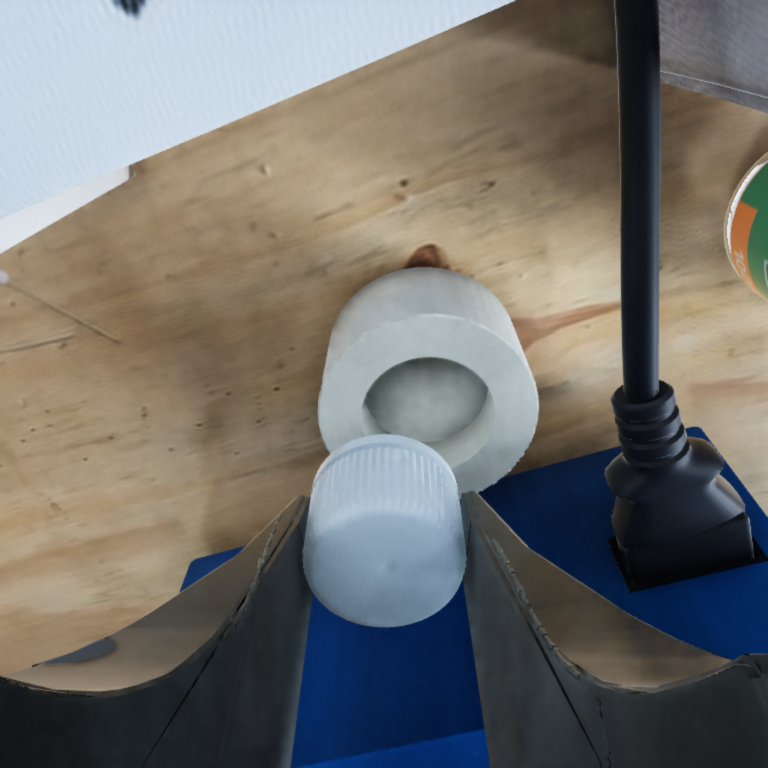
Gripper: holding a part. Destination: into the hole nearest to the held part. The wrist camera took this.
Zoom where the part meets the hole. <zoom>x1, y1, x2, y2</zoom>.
<zoom>240, 220, 580, 560</zoom>
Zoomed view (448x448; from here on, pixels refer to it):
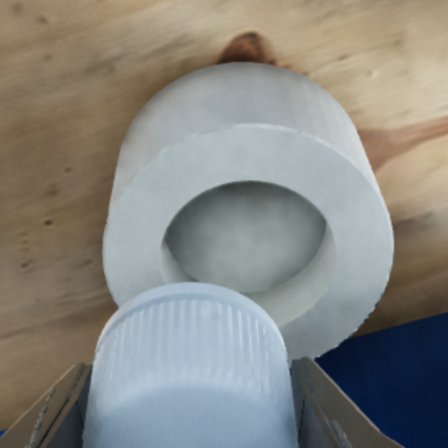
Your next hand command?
Shift the part 11 mm to the right and 3 mm toward the viewer. Then guide it straight in.
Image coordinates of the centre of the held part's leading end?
[190, 364]
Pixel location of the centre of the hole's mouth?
[247, 259]
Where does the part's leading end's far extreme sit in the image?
[195, 438]
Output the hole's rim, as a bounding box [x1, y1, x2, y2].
[159, 180, 335, 332]
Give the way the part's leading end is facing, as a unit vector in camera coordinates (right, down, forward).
[0.01, -0.45, 0.89]
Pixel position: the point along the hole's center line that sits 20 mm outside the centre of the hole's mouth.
[253, 319]
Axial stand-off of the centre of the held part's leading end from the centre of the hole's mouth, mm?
29 mm
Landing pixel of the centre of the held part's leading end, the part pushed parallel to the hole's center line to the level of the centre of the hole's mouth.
[192, 273]
